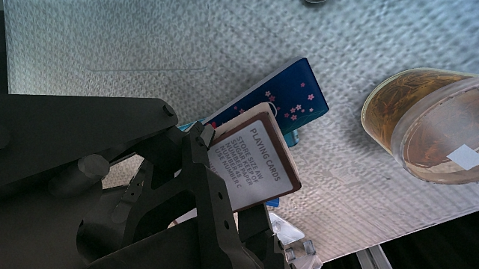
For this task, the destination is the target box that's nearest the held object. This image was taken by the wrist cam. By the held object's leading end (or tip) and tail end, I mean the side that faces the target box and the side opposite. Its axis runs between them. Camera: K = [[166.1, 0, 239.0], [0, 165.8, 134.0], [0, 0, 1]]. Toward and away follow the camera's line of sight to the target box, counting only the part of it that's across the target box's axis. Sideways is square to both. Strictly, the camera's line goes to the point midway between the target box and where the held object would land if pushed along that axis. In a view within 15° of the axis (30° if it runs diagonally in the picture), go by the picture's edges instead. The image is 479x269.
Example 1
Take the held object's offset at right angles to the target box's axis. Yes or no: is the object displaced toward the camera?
No

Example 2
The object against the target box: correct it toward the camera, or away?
toward the camera

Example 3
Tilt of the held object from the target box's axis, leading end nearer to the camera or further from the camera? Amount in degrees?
4° further

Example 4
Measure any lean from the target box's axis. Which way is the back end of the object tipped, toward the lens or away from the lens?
Toward the lens

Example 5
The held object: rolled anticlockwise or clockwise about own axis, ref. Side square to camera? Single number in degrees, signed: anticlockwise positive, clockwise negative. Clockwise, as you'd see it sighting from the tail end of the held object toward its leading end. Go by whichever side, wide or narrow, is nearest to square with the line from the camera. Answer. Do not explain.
-35

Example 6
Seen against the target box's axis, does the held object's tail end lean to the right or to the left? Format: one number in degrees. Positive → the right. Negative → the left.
0

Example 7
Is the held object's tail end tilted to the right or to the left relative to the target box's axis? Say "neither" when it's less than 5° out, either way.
neither

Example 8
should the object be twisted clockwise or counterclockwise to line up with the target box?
counterclockwise

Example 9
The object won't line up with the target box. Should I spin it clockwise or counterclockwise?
Spin it 3° counterclockwise.
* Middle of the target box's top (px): (236, 134)
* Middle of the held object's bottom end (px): (220, 166)
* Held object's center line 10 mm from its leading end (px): (217, 173)
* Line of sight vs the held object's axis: 38°
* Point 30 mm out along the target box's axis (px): (229, 150)
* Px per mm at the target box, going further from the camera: 0.9
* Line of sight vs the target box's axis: 30°
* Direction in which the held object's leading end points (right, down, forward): [0.16, -0.41, 0.90]
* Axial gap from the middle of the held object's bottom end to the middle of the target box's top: 38.3 mm
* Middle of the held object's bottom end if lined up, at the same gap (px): (227, 155)
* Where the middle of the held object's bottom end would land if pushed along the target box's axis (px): (230, 143)
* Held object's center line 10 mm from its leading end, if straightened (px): (217, 174)
